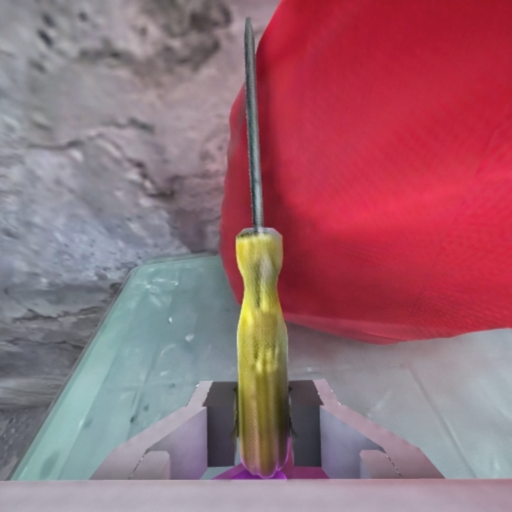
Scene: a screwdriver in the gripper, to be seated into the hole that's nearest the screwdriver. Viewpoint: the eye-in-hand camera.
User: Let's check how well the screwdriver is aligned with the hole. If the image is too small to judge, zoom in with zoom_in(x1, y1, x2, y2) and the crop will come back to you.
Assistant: zoom_in(120, 232, 400, 512)
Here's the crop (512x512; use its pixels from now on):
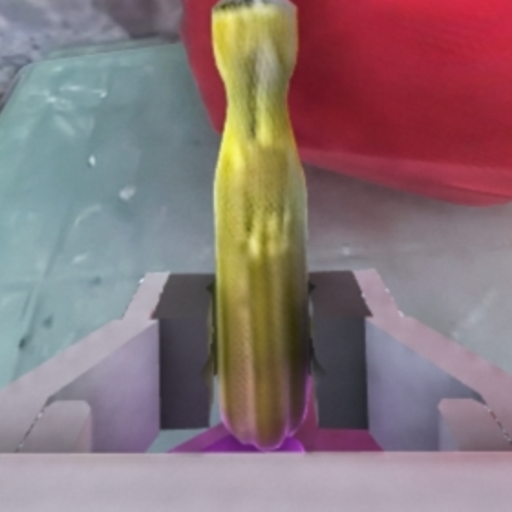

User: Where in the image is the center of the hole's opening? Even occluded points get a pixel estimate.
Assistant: (246, 464)

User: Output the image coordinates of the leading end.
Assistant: (263, 417)

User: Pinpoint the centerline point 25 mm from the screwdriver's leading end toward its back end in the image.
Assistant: (259, 291)

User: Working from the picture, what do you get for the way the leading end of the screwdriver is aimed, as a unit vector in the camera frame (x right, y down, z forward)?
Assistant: [0.03, 1.00, 0.01]

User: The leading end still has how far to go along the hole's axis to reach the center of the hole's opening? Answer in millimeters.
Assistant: 4 mm

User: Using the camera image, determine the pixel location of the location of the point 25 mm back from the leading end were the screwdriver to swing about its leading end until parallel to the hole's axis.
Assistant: (248, 273)

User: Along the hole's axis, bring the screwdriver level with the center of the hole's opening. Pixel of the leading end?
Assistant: (265, 441)

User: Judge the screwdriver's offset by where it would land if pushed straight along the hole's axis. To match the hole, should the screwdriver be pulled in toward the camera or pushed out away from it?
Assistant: Pulled in

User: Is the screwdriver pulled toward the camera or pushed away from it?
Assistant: pushed

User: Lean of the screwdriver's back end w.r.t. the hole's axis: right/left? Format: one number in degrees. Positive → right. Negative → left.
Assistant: 4

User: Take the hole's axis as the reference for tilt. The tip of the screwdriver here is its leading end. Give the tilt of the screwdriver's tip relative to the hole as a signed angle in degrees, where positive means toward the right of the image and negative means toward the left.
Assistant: -4°

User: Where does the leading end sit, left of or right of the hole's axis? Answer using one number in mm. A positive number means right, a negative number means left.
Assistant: 4

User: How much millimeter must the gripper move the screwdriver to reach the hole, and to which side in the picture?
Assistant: 4 mm to the left

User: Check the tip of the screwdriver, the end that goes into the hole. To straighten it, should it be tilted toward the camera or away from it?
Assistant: Toward the camera
